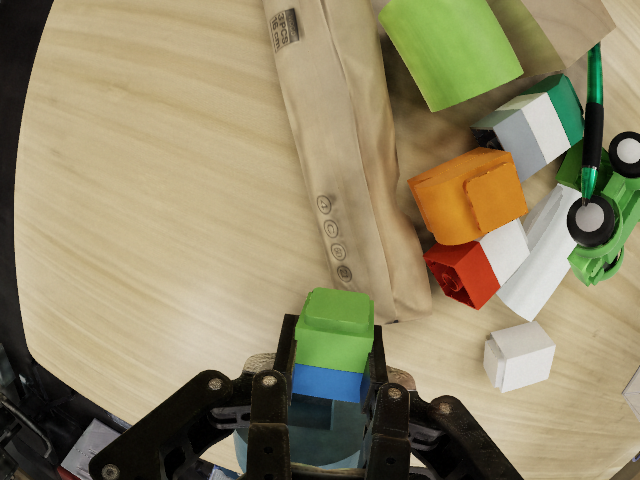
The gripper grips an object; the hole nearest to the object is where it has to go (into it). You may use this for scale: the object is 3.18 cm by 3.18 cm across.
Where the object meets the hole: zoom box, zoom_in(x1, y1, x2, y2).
zoom_in(220, 240, 460, 480)
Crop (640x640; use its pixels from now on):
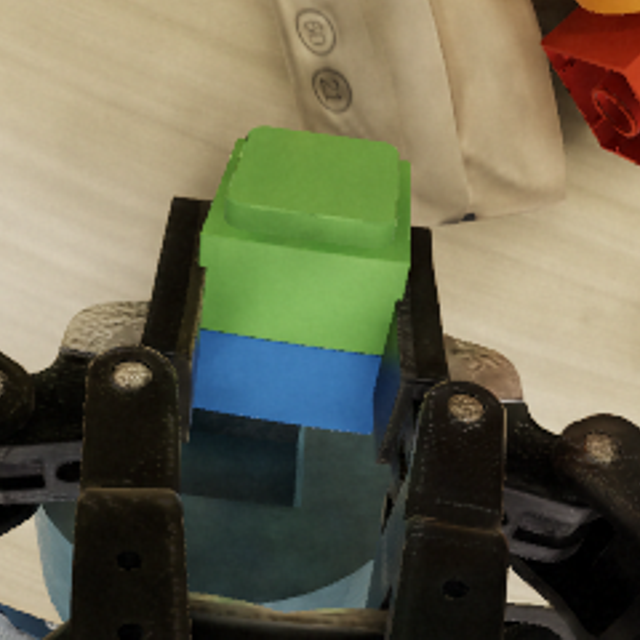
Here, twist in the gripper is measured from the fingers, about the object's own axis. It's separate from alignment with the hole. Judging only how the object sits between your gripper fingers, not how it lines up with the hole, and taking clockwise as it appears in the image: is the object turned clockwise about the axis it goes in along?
Yes
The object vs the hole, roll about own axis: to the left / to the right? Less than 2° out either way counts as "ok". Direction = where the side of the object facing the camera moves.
Left
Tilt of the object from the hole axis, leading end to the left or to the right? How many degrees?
0.6° right
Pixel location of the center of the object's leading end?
(292, 363)
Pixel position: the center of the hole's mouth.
(224, 438)
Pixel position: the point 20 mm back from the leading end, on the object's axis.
(303, 281)
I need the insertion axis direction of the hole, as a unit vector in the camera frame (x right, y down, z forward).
[-0.09, 0.94, 0.33]
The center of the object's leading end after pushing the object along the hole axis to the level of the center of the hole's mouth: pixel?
(279, 442)
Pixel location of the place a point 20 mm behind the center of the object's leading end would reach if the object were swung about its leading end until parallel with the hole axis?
(304, 281)
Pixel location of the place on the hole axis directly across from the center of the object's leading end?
(232, 358)
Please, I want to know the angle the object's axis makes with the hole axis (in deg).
0.6
